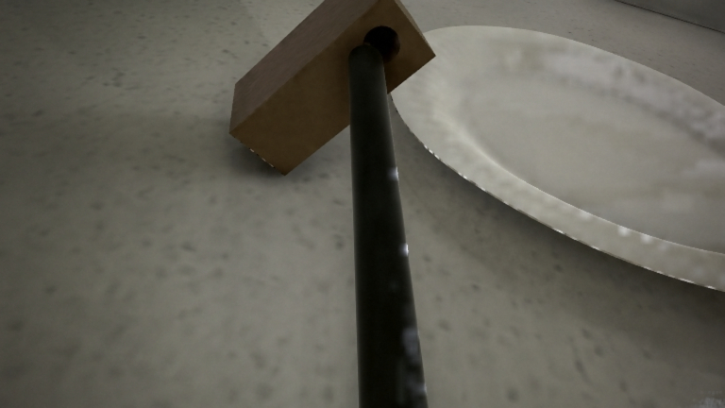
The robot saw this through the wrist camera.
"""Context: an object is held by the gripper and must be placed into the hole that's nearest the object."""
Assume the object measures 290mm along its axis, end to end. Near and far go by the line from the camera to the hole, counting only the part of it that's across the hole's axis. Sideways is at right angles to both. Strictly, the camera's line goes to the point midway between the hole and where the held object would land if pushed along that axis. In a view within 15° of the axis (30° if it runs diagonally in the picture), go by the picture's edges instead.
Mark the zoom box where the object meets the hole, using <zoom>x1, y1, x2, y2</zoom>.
<zoom>300, 0, 440, 140</zoom>
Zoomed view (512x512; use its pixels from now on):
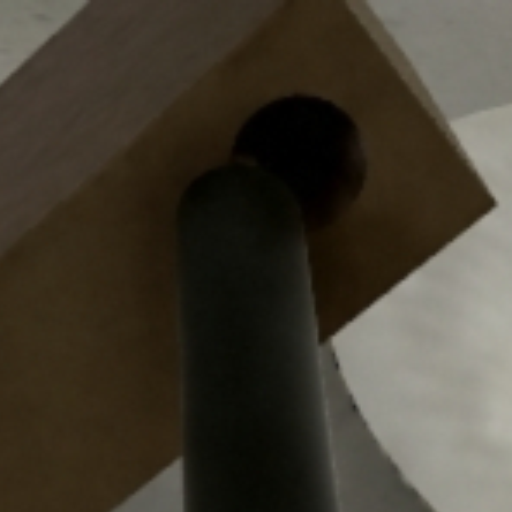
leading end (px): (238, 221)
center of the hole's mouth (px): (298, 166)
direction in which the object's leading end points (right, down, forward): [-0.03, -0.72, 0.69]
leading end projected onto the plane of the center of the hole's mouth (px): (233, 205)
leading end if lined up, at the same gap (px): (305, 181)

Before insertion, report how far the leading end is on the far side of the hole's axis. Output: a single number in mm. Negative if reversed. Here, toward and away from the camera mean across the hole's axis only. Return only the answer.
0.8

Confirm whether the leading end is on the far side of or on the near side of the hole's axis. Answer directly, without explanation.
far side

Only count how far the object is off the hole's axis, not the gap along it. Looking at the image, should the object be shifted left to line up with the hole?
No

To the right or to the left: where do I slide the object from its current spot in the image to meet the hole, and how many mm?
To the right, 5.8 mm

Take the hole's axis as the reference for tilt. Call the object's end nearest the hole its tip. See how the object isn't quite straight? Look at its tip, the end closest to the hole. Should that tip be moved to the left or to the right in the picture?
Left

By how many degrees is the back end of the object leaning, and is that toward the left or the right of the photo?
7.7°, toward the left.
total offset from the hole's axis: 5.9 mm
